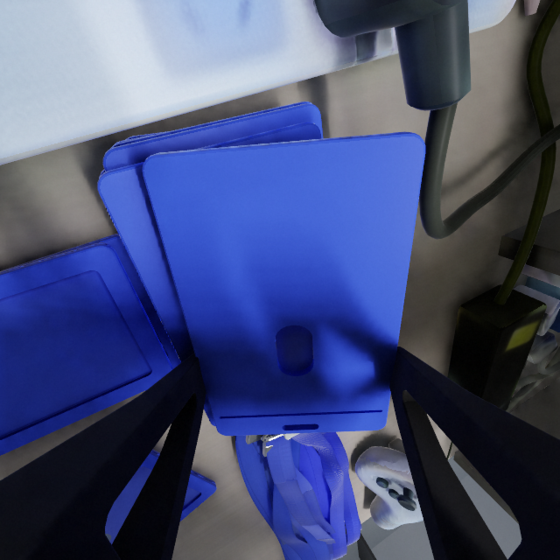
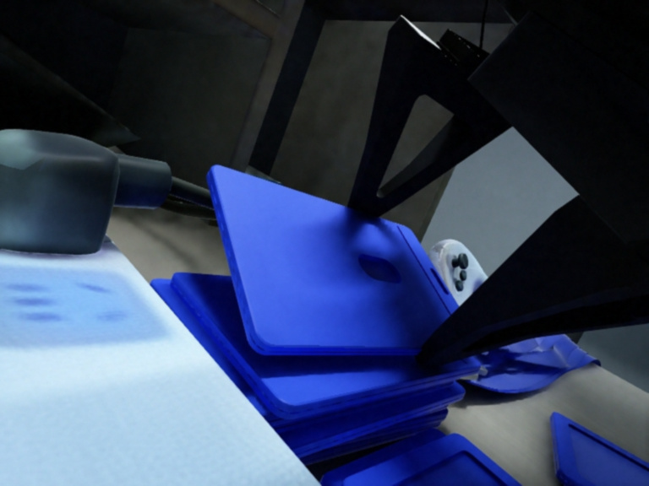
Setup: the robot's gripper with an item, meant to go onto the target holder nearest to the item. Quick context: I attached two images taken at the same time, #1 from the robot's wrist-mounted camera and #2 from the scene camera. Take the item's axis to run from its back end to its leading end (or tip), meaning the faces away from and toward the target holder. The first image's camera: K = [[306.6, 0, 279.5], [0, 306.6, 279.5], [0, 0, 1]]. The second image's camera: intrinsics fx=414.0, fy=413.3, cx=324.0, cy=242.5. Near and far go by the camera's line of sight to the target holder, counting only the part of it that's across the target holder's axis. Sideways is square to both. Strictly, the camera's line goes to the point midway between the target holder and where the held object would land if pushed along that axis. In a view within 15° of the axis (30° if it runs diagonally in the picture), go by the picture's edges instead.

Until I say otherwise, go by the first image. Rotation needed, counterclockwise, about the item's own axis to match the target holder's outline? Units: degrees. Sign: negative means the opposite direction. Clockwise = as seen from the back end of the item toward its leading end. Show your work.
Across its leading end, its midline runs from [191, 326] to [397, 314]
Matched to the target holder, that would run from [194, 334] to [398, 305]
So it's rolled about 6° clockwise
Answer: +6

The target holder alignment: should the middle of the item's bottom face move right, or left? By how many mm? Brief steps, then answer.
Leading end at [292, 320], target holder at [258, 299]
Gap along the axis ≈ 18.5 mm
Pushed straight on, it lands at [270, 295]
Its miss has a component of 11.5 px right
Scale that way ≈ 2.63 px/mm
Offset = 11.5 / 2.63 = 4.4 mm
Answer: left, 4.4 mm

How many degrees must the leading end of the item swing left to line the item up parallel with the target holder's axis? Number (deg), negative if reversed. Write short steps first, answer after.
Leading end at [292, 320]
10 mm back along its center line: [293, 340]
If it were straight, that would be at [307, 337]
The difference has a component of 12.9 px left
At about 3.26 px/mm, that's 12.9 / 3.26 = 4.0 mm
Its back end leans asin(4.0 / 10) = 24° that way, so its leading end points right
Answer: +24
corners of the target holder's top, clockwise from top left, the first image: [87, 176], [321, 117], [344, 361], [213, 431]
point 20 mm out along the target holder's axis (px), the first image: [281, 327]
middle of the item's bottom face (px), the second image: [355, 272]
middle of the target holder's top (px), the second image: [344, 322]
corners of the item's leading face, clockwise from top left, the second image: [203, 170], [404, 233], [478, 355], [250, 356]
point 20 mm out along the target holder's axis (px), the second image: [365, 274]
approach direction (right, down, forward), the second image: [-0.37, 0.91, 0.20]
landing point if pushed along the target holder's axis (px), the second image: [336, 315]
